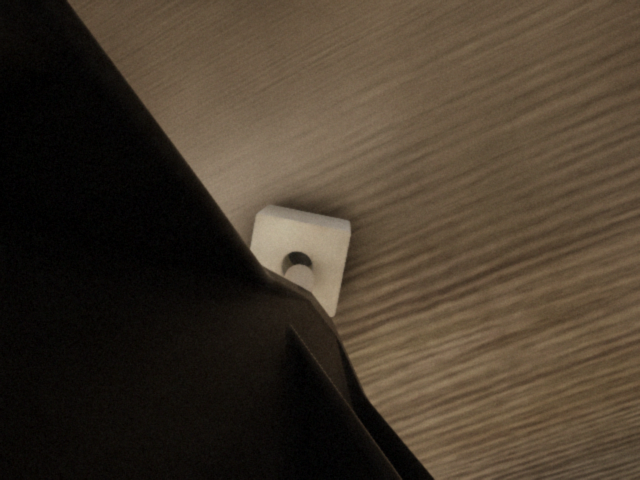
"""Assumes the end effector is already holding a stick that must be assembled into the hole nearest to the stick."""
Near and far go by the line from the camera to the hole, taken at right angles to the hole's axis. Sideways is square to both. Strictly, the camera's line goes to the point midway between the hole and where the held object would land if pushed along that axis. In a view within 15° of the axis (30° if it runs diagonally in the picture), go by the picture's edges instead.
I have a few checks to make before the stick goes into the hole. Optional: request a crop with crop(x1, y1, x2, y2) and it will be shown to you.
crop(220, 220, 320, 320)
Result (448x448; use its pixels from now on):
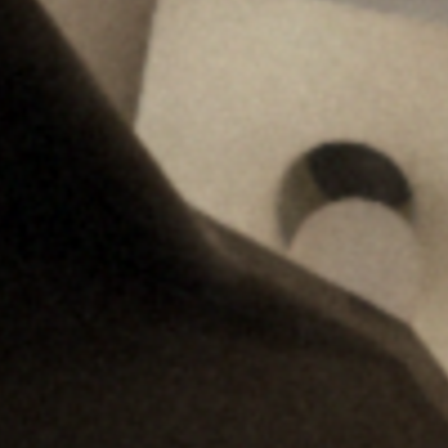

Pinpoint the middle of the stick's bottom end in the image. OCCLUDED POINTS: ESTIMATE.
(357, 260)

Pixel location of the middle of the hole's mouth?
(344, 210)

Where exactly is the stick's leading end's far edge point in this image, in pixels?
(334, 317)

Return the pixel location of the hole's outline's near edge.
(368, 148)

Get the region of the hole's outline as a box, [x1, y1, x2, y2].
[275, 143, 413, 275]

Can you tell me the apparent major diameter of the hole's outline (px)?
139

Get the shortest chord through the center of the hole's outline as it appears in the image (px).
130

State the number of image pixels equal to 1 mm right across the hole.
14.6

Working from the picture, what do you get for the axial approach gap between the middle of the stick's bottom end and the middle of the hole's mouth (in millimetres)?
2.2

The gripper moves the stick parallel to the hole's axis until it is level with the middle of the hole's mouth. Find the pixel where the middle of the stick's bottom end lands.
(361, 248)

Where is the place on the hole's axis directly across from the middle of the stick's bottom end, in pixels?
(339, 220)

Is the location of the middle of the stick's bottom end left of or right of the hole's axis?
Right

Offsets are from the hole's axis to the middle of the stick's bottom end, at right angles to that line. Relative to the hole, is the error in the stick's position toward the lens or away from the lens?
Away from the lens

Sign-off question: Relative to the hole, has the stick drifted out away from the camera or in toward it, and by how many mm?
Out away from the camera, 2.2 mm
